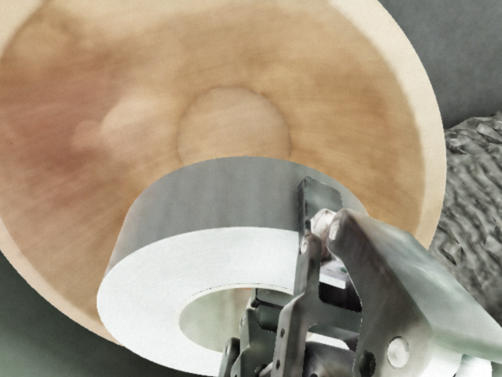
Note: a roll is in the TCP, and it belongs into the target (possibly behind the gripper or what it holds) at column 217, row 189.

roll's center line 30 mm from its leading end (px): [249, 297]
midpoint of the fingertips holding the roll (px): [293, 219]
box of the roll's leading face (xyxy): [122, 155, 374, 317]
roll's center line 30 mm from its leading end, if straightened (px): [246, 287]
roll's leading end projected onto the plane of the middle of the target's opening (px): [257, 208]
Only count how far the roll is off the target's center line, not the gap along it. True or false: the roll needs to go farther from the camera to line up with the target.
False
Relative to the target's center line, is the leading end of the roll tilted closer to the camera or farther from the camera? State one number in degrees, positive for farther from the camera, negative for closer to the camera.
-14
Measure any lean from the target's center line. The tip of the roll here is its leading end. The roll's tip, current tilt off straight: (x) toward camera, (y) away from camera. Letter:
x
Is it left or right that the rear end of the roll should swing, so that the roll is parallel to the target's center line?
left
